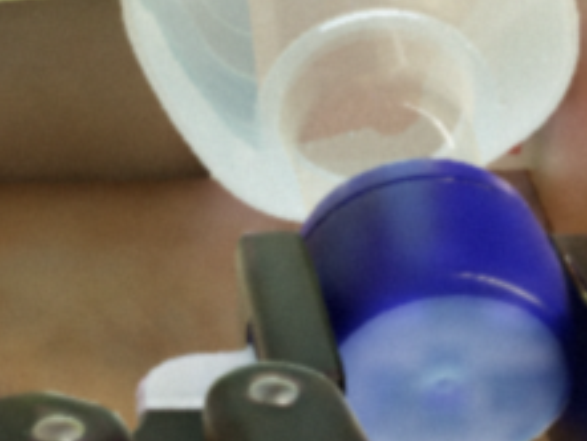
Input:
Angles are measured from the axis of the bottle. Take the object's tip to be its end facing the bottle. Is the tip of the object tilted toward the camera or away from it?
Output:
toward
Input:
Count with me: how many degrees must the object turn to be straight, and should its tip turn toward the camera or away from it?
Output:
6.2 degrees, away from the camera.
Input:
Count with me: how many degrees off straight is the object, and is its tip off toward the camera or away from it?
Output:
6.2 degrees, toward the camera.
